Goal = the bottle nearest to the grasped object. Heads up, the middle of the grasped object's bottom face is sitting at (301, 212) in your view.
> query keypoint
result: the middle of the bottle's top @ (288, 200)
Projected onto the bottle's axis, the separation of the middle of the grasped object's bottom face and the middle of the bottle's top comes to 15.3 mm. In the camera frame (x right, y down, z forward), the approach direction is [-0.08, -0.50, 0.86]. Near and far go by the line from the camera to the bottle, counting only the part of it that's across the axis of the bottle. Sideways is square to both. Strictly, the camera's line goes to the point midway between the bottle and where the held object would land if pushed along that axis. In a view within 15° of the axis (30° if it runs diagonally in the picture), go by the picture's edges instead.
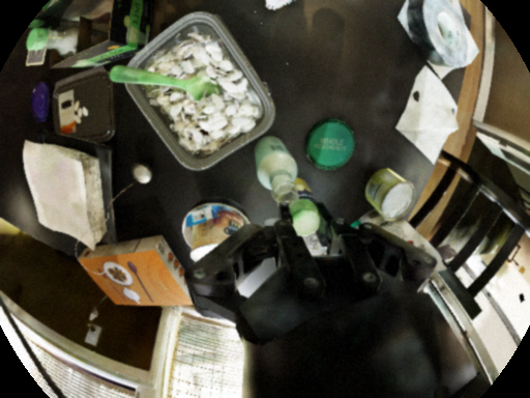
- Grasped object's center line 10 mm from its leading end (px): (303, 218)
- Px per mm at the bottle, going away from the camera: 1.0
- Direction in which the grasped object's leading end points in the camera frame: [-0.01, -0.41, 0.91]
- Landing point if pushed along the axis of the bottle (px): (297, 203)
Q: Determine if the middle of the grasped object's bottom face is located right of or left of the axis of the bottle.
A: Right
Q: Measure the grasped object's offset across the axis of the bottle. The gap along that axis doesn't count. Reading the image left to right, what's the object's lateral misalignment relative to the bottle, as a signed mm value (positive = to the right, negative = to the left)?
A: +7.0 mm
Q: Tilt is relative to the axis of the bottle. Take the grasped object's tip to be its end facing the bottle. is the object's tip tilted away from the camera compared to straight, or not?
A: yes
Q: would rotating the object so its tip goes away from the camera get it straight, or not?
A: no
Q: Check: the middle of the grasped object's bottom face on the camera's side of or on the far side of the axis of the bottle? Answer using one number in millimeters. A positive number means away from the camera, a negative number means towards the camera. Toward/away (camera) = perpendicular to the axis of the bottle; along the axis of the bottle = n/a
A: 6.1
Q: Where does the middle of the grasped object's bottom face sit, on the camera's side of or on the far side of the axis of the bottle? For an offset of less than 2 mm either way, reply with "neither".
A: Far side
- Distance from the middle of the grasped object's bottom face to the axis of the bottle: 9.3 mm
